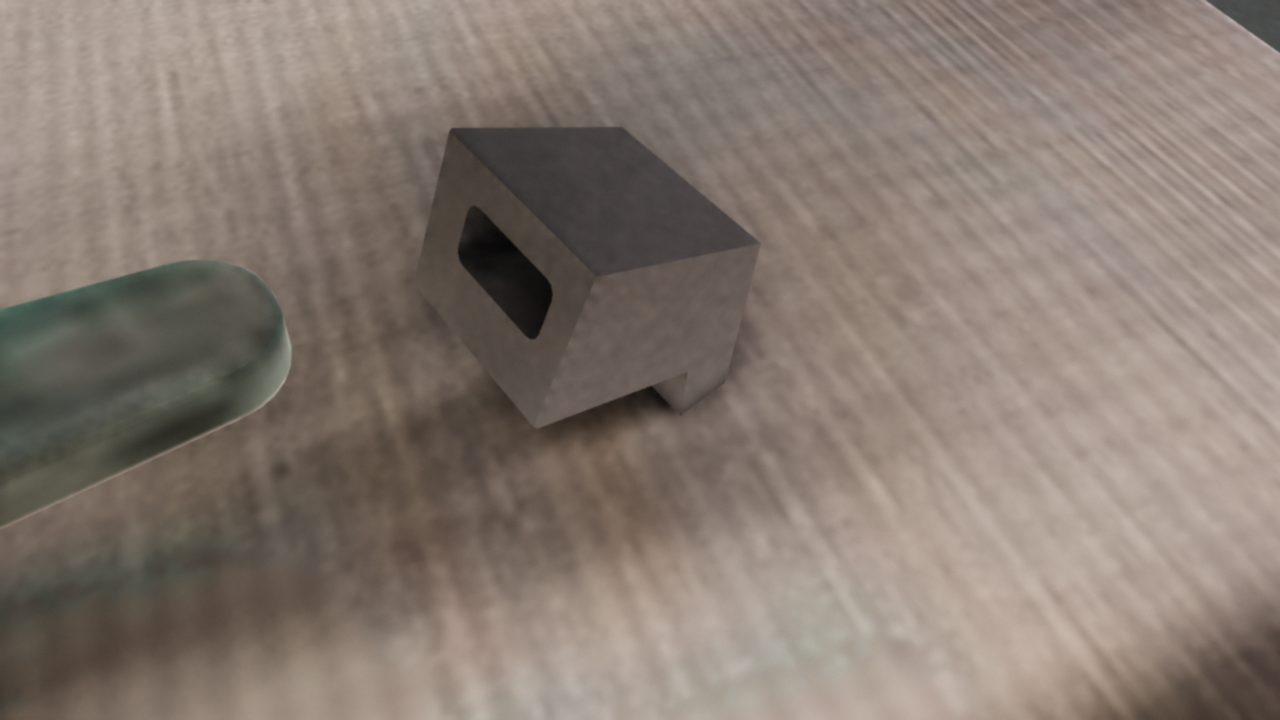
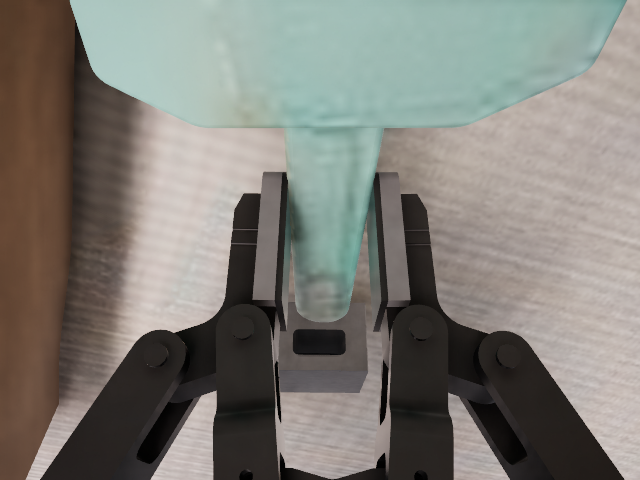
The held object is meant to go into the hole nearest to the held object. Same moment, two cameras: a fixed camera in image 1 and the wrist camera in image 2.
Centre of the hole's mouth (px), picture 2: (319, 341)
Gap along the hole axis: 30.7 mm
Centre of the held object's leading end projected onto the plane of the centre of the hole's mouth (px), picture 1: (502, 272)
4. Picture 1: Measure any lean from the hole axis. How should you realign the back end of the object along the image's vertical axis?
Tilt it up
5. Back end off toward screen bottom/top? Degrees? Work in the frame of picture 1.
Toward screen bottom, 10.5°
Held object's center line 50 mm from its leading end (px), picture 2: (328, 207)
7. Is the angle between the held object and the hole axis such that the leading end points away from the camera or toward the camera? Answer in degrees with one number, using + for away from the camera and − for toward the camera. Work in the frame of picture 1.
-9.7
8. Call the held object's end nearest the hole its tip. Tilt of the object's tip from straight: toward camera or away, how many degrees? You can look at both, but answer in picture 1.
Toward, 9.7°
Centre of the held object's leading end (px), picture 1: (279, 311)
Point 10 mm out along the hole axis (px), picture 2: (320, 333)
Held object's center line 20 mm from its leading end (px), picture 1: (71, 386)
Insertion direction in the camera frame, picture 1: [0.68, -0.23, 0.70]
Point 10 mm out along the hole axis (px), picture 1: (440, 282)
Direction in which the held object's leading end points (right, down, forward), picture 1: [0.74, -0.40, 0.53]
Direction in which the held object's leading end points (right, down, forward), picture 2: [-0.03, 0.68, 0.73]
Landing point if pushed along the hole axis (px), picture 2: (319, 341)
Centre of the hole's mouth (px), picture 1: (502, 271)
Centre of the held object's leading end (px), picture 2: (322, 313)
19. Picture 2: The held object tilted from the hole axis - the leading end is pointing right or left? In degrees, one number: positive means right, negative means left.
1.7
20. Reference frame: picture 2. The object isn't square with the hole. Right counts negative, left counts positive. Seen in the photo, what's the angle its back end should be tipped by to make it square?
-1.7°
